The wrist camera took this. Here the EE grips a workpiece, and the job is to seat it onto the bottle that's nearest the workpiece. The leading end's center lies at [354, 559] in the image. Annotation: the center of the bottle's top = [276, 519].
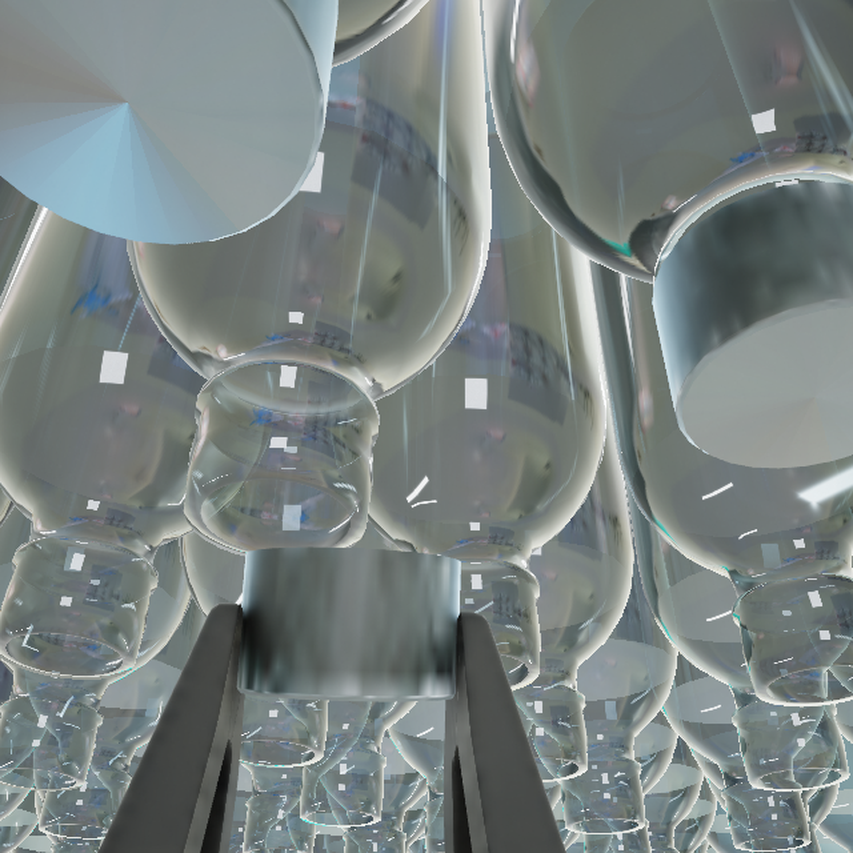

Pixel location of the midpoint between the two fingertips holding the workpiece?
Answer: [350, 625]

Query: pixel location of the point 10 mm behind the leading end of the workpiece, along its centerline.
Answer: [350, 637]

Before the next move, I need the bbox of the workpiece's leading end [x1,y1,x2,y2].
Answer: [247, 547, 459, 568]

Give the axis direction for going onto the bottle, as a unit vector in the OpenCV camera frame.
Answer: [0.00, -0.81, 0.59]

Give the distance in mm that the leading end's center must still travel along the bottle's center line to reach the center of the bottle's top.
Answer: 5 mm

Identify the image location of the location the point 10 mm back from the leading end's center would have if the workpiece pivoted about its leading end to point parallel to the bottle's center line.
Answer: [349, 631]

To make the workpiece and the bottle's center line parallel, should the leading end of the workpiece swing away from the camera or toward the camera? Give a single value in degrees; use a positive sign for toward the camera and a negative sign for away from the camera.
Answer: -22

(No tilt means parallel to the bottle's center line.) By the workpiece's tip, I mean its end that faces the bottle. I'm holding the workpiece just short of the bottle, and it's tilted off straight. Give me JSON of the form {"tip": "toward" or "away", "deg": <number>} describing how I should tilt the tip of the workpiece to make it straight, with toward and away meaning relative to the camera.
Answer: {"tip": "away", "deg": 22}

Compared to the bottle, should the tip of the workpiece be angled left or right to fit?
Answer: Right.

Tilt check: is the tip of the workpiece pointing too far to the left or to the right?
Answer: left

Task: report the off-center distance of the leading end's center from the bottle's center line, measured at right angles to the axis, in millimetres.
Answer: 11
